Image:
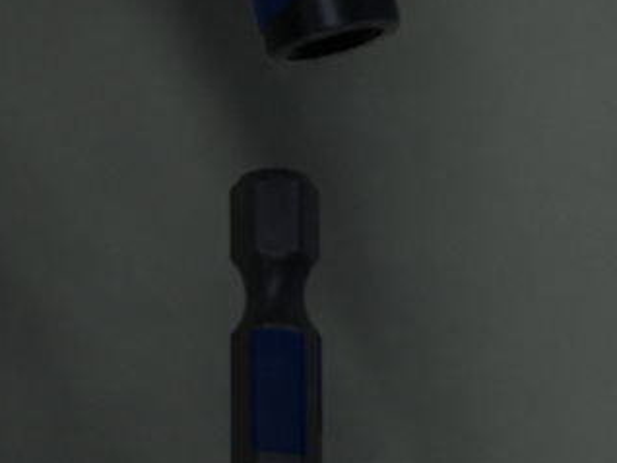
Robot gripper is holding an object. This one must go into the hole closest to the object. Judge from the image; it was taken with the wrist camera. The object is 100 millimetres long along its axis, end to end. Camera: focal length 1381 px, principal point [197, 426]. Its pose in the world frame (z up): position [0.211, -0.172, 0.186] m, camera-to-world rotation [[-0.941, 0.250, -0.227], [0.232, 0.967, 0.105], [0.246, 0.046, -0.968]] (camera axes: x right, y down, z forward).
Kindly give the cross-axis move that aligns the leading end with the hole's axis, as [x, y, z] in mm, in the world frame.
[-4.0, -0.4, 8.6]

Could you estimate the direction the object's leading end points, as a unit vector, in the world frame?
[-0.27, -0.95, -0.15]

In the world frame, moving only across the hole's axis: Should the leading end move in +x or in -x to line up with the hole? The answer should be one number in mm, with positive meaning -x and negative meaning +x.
4.0

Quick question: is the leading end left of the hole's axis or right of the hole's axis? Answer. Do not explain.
Left

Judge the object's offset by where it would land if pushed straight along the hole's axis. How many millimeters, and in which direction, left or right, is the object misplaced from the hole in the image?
6.8 mm, left

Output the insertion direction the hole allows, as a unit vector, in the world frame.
[0.00, -1.00, -0.04]

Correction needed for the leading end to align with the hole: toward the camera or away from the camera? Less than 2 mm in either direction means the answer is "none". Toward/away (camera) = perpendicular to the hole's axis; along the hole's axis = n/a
Toward

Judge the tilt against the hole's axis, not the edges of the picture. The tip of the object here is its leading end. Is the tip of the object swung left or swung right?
It's swung right.

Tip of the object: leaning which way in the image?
Right

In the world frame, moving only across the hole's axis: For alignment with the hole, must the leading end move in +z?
Yes

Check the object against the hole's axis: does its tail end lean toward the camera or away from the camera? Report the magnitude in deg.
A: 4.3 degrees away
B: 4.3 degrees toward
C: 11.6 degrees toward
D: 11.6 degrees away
C

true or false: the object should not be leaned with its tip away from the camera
true
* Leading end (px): [274, 177]
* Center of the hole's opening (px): [334, 44]
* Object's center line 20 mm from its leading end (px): [276, 426]
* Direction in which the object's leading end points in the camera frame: [0.00, -0.99, 0.11]
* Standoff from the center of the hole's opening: 7.6 mm
